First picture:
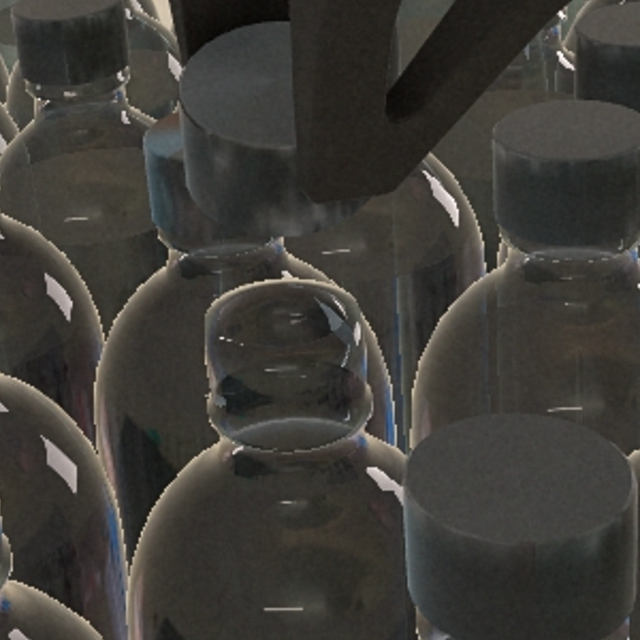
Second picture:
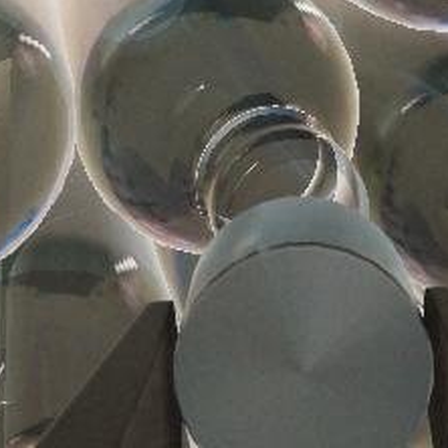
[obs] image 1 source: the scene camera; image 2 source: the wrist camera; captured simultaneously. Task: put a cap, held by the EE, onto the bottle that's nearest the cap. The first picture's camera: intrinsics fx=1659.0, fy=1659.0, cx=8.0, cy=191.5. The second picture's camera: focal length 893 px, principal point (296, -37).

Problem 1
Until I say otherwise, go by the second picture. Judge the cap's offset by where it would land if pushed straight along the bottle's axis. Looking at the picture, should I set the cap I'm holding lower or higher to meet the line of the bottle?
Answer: lower
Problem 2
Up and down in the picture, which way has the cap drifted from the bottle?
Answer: Up
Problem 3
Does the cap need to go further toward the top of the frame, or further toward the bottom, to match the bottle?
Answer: Further toward the bottom
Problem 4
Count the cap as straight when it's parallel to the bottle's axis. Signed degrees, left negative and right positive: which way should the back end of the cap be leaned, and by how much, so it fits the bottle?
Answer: +16°
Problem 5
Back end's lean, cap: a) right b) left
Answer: b
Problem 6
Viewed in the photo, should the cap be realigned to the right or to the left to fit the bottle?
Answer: Right
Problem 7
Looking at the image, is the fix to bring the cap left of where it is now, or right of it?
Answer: The fix is to bring it right.
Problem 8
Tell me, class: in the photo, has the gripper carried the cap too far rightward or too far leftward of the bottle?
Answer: It has carried it too far leftward.
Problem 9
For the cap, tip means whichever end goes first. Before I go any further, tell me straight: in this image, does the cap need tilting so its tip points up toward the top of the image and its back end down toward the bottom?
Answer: Yes
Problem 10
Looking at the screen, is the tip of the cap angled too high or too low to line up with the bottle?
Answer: Too low
